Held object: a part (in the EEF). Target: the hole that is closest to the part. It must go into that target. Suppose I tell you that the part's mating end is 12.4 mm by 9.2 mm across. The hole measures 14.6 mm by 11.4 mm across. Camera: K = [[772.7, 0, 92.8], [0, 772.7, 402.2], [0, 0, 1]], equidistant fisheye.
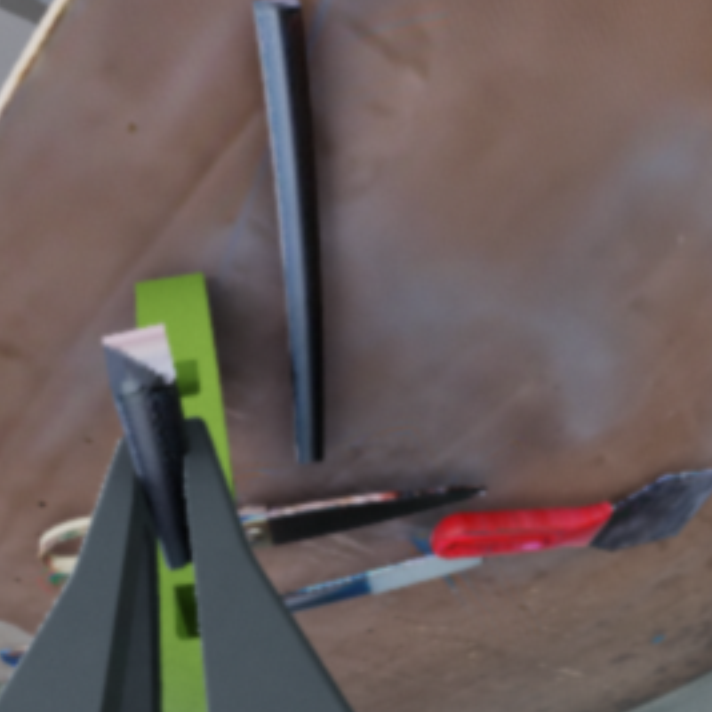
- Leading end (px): (185, 541)
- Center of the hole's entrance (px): (198, 609)
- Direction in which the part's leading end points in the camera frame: [0.21, 0.62, 0.76]
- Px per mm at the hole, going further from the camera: 3.7
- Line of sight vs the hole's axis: 26°
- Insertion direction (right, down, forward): [0.22, 0.65, 0.73]
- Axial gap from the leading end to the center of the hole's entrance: 32 mm
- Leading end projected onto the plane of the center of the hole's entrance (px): (201, 609)

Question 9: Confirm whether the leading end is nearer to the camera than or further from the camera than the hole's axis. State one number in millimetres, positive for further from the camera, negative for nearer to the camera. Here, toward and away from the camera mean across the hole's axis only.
0

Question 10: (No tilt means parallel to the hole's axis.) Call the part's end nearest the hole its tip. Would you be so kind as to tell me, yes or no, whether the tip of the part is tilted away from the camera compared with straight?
Yes

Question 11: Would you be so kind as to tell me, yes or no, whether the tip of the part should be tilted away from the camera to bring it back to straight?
No

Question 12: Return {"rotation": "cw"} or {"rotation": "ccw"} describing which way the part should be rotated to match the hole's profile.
{"rotation": "cw"}

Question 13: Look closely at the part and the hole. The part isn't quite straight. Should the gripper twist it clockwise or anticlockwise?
clockwise

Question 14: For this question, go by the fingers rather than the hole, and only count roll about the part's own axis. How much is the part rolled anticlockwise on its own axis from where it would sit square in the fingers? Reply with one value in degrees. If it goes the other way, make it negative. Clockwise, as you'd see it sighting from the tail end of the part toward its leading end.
7

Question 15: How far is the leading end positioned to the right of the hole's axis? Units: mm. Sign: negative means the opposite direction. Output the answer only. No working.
1
